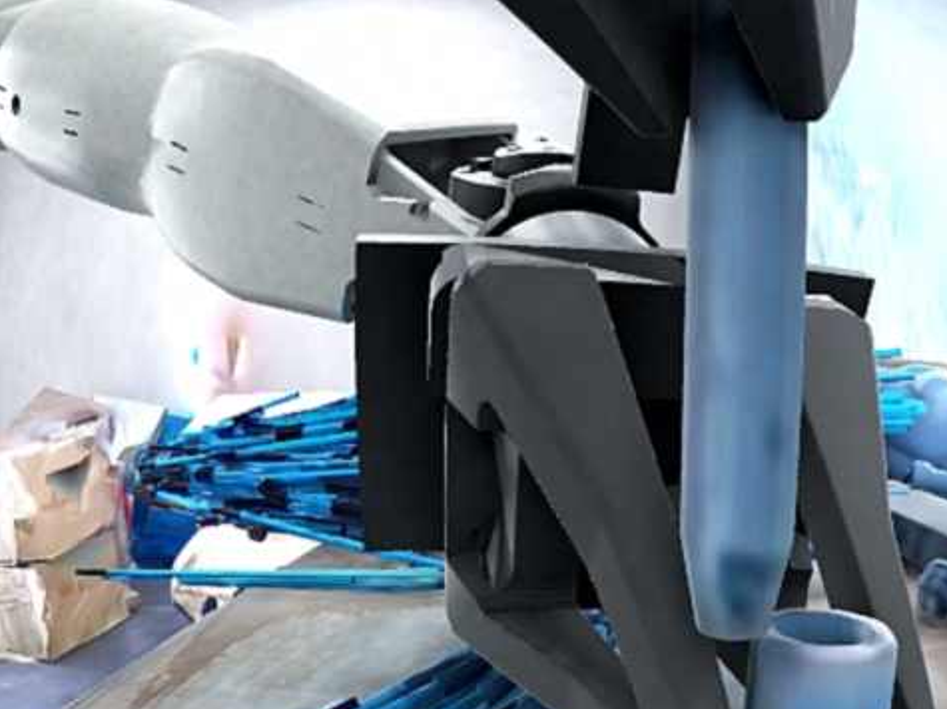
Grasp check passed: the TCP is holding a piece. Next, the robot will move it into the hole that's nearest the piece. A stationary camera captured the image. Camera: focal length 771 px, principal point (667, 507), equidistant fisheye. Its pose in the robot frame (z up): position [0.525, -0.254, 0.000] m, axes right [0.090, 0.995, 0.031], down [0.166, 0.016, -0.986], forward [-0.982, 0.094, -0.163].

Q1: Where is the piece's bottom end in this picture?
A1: (732, 628)
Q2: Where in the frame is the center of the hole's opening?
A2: (824, 629)
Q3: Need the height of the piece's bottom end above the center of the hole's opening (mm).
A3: 1 mm
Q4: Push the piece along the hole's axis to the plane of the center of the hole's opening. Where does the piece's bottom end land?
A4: (731, 642)
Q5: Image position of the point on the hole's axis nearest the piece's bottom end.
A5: (825, 616)
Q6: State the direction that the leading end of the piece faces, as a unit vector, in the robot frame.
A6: [-0.02, 0.01, -1.00]
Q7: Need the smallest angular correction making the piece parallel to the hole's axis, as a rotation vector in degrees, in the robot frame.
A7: [0, -1, 0]
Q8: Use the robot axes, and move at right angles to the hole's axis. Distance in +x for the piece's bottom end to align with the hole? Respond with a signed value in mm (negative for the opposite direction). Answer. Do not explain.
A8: -3
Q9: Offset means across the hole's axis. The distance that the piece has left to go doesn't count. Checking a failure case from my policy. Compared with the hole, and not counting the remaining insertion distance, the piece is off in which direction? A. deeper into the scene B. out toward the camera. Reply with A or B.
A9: B
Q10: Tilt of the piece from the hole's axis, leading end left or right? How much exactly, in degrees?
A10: 0°
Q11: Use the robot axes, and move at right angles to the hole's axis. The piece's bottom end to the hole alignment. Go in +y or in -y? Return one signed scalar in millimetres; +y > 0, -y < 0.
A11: 10
